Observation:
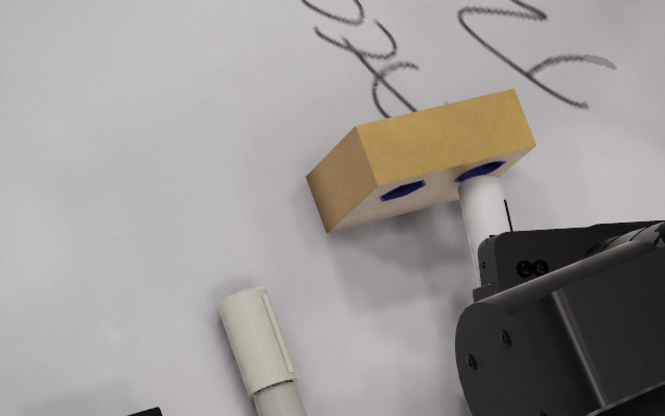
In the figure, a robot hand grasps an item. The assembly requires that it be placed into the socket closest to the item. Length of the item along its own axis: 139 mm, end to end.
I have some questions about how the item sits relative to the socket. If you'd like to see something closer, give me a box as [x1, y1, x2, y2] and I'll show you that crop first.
[410, 130, 520, 240]
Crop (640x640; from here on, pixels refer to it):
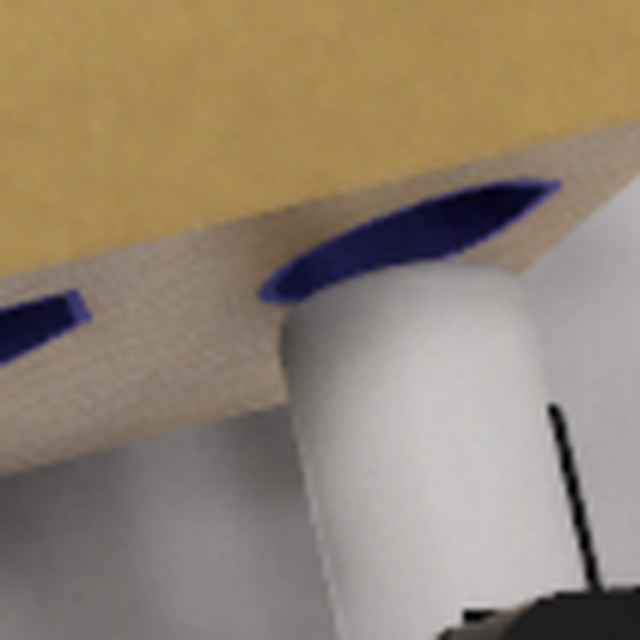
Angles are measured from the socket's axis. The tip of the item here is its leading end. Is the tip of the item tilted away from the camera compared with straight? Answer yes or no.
yes
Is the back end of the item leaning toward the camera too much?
Yes
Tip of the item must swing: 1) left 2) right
1
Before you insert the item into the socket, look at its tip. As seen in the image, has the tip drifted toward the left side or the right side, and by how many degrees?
The right side, 8 degrees
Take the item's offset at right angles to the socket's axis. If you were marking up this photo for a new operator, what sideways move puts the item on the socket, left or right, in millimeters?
Right, 2.2 mm
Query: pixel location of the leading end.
(396, 297)
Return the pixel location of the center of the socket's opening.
(410, 239)
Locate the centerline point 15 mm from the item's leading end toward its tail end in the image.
(442, 505)
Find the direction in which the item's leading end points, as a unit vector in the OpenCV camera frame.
[-0.18, -0.93, 0.31]
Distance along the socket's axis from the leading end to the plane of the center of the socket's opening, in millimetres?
2.8 mm
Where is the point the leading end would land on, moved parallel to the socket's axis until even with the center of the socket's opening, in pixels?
(381, 259)
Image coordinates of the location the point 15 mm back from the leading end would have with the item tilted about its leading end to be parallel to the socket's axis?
(476, 501)
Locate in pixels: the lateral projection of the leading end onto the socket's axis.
(424, 277)
